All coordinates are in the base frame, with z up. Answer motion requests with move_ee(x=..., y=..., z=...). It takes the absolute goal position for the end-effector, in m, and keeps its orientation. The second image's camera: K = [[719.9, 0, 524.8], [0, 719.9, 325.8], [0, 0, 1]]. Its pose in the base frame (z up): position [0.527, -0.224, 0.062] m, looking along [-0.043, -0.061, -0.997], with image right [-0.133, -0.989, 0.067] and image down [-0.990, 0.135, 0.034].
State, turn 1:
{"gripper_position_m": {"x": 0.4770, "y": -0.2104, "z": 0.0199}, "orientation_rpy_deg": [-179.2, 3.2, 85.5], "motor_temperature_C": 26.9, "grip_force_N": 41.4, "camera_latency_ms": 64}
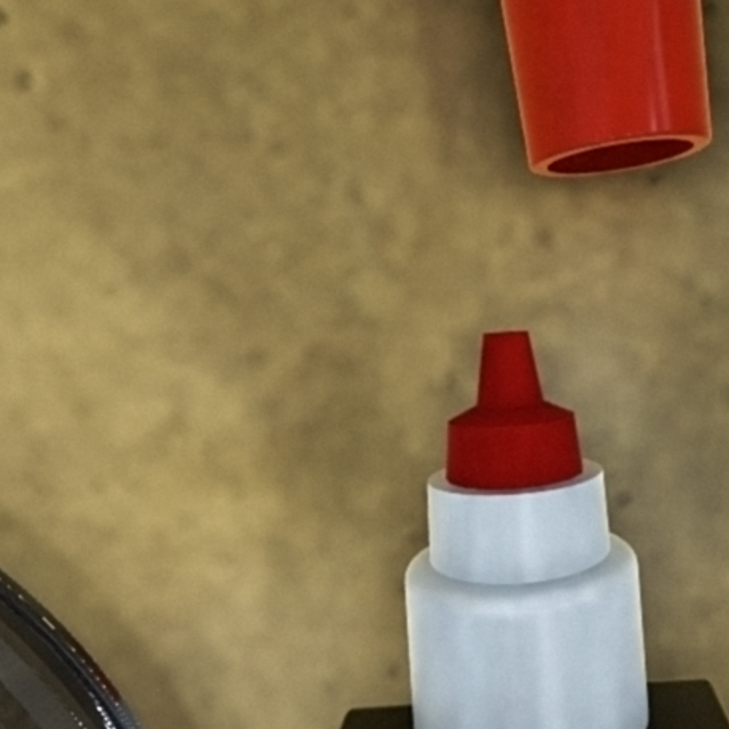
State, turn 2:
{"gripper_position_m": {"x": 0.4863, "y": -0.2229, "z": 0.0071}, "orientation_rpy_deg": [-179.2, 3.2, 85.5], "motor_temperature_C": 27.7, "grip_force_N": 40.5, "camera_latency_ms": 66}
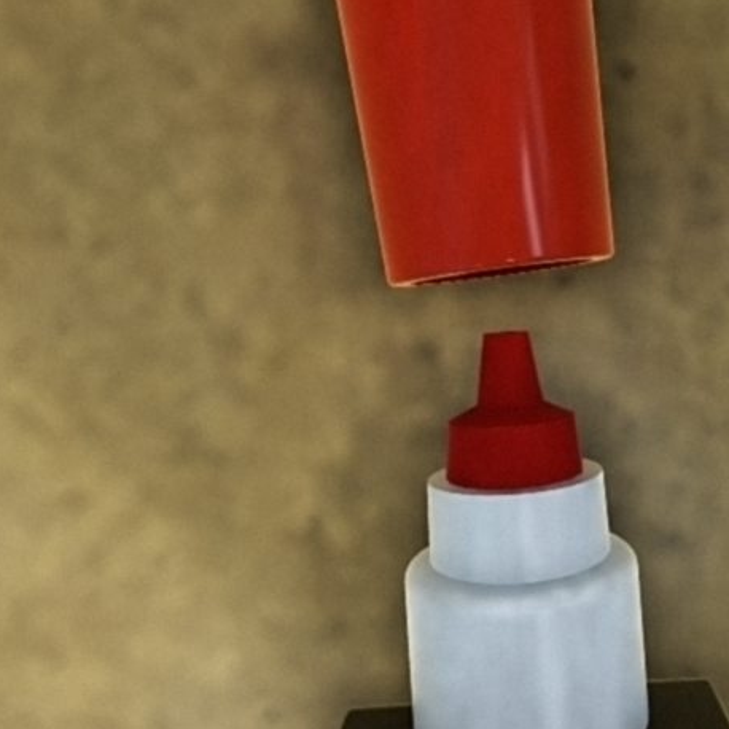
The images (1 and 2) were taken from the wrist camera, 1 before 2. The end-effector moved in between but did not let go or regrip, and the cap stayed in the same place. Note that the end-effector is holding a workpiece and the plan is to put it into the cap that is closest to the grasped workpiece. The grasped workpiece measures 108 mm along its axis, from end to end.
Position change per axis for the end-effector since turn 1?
{"x": 0.0093, "y": -0.0125, "z": -0.0128}
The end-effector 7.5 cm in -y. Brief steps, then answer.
Now at {"x": 0.4863, "y": -0.2229, "z": 0.0071}
Move by {"x": 0.0000, "y": -0.0750, "z": 0.0000}
x: 0.4863 + 0.0000 = 0.4863
y: -0.2229 - 0.0750 = -0.2979
z: 0.0071 + 0.0000 = 0.0071
So: move_ee(x=0.4863, y=-0.2979, z=0.0071)
